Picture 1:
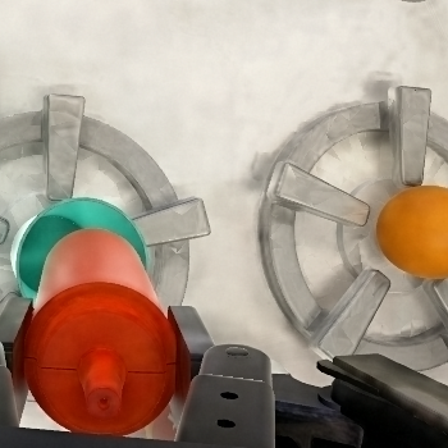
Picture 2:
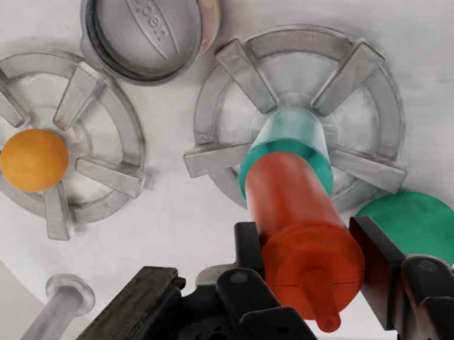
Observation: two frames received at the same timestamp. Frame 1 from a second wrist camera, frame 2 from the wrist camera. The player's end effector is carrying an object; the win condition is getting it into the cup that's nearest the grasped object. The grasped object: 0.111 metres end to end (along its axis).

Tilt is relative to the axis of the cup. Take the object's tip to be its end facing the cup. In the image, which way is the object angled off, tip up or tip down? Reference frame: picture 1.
Tip up

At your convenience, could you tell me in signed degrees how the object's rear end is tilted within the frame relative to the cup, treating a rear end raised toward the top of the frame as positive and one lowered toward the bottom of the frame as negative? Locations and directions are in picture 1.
-7°

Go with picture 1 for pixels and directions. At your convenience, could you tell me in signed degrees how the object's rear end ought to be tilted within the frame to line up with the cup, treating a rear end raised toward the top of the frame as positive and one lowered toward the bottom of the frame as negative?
+7°

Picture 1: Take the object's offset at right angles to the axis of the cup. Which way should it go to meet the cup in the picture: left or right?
Left

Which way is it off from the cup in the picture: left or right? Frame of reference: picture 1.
Right

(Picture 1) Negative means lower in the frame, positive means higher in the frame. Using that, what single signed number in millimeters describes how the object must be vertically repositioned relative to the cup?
+4 mm

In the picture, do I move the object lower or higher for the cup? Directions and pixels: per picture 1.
Move it higher in the picture.

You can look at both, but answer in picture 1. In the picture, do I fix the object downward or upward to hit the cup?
Fix it upward in the picture.

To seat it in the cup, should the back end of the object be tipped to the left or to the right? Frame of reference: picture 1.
right

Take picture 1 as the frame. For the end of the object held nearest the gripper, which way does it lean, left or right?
left

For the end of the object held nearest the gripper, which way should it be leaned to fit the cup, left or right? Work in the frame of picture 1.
right
